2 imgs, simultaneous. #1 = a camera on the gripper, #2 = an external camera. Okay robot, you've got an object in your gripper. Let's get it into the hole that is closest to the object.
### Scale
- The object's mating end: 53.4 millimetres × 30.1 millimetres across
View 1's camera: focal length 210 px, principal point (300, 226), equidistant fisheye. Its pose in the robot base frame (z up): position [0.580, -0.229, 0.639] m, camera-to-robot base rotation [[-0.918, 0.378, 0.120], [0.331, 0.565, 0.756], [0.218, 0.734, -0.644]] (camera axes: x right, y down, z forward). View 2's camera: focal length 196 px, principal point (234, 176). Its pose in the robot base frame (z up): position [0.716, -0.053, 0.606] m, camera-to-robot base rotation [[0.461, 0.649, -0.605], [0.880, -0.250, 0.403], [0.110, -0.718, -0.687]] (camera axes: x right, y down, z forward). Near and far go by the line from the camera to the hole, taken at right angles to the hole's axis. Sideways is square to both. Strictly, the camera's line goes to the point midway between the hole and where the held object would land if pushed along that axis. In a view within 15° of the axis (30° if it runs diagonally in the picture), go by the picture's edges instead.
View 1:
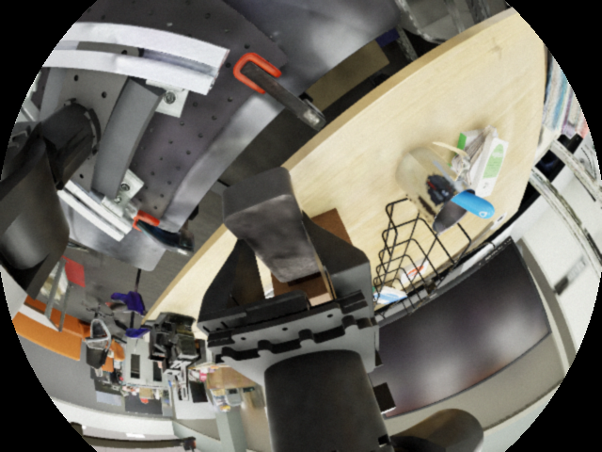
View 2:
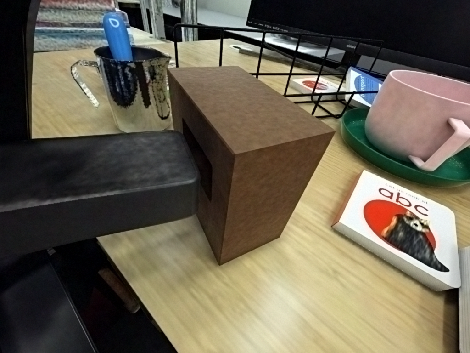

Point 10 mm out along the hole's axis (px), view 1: (305, 264)
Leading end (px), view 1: (300, 265)
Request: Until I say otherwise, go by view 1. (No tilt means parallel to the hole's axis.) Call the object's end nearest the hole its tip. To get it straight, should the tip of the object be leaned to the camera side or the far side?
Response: Lean it 5° to the camera side.
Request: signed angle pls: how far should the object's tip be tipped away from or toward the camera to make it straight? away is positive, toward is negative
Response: -5°
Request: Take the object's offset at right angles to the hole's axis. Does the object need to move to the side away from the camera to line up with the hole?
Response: No
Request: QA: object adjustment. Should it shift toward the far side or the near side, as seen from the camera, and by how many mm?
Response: Near side, 5.4 mm
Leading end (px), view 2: (191, 169)
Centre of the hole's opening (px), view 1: (307, 267)
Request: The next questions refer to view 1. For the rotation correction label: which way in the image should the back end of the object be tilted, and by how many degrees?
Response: Left, 3°
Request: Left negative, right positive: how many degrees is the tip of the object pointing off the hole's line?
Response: -3°
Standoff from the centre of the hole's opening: 4.6 mm
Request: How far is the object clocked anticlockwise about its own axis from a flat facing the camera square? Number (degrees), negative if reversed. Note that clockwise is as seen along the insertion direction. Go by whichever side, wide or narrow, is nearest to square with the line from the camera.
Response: -16
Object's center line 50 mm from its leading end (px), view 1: (287, 245)
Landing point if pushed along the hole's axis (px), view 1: (302, 267)
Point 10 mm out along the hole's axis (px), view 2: (180, 160)
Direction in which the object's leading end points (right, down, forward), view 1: [0.24, 0.54, 0.81]
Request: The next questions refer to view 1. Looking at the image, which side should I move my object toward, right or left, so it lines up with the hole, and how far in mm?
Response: Right, 4.7 mm
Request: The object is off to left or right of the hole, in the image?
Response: Left
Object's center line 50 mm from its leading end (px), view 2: (98, 181)
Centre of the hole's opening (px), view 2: (195, 157)
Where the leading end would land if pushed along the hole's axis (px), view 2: (198, 167)
